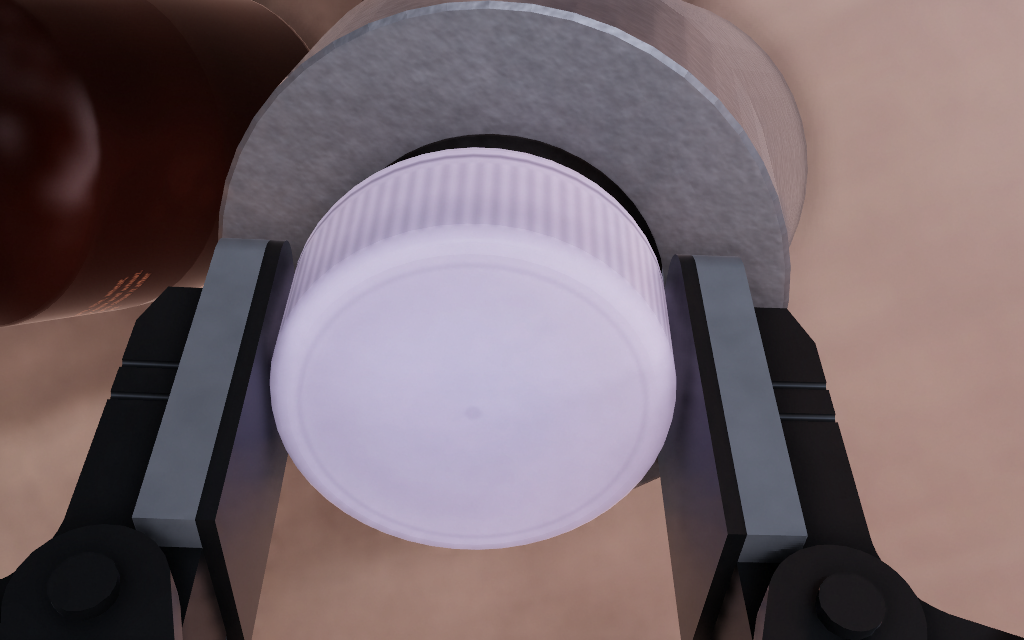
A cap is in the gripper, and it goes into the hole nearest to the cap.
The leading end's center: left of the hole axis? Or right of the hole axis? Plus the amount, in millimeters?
1.4 mm left
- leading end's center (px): (479, 310)
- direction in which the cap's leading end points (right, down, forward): [-0.01, -0.56, 0.83]

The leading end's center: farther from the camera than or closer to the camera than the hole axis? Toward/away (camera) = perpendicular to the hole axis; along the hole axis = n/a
closer

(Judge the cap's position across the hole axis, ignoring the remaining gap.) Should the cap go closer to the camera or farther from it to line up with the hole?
Farther

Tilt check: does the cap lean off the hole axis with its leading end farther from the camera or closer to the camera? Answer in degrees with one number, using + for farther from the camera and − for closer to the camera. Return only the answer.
-1

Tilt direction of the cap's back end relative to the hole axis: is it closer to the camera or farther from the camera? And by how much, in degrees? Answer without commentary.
1 degree farther
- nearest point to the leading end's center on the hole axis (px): (480, 356)
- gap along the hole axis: 15.6 mm
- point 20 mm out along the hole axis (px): (474, 377)
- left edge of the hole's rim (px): (335, 248)
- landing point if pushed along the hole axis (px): (496, 247)
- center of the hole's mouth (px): (496, 291)

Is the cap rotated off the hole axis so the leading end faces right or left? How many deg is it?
8 degrees left
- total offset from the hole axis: 6.3 mm
